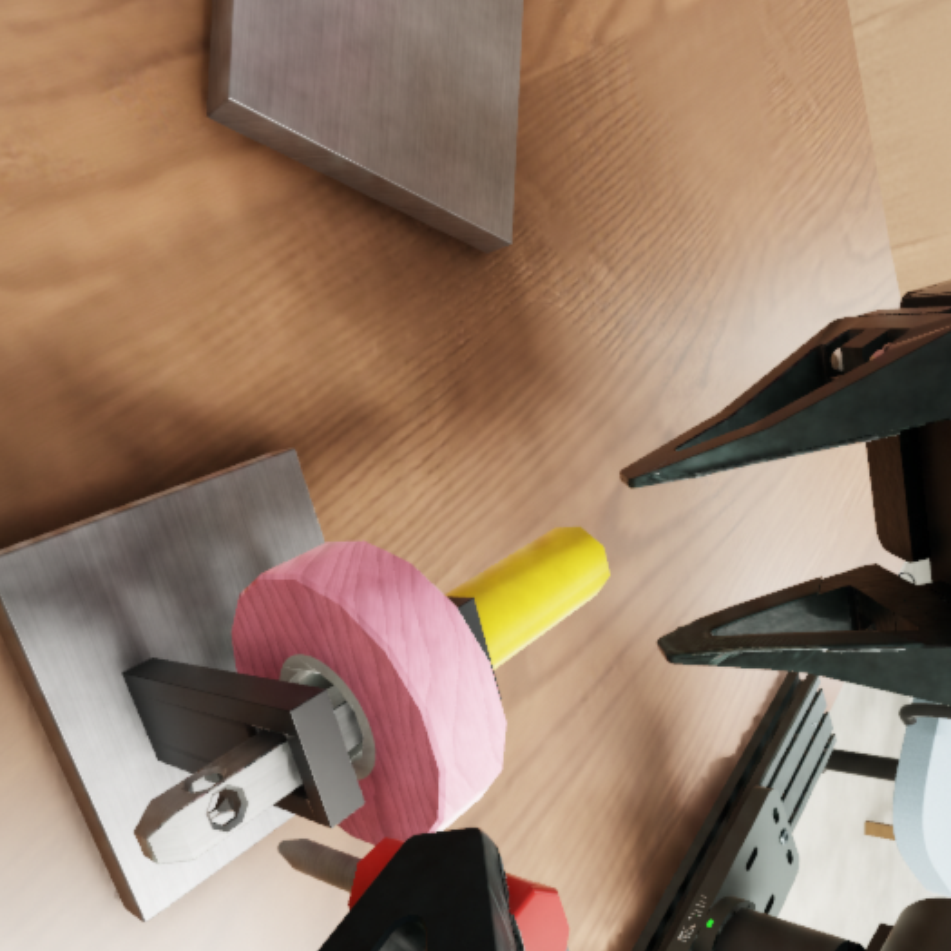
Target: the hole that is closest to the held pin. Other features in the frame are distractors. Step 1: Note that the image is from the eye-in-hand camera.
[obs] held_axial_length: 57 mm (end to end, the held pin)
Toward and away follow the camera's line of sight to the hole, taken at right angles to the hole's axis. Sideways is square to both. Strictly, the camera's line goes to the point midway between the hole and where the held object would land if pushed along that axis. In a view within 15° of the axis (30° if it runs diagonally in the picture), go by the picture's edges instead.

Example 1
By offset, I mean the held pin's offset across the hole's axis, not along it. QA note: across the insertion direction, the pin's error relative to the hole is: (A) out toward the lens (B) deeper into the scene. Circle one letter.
B
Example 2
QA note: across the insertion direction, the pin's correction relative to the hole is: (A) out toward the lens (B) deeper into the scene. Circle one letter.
A
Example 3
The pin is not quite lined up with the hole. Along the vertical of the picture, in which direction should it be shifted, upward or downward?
Upward
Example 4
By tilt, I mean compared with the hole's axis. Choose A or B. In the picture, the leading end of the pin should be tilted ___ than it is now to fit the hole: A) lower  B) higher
B
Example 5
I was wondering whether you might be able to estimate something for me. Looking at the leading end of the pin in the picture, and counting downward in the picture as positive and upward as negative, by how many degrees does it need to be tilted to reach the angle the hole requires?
-1.7°
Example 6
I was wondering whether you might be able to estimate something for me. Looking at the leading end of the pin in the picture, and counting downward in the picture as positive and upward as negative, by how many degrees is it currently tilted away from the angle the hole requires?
+1.7°
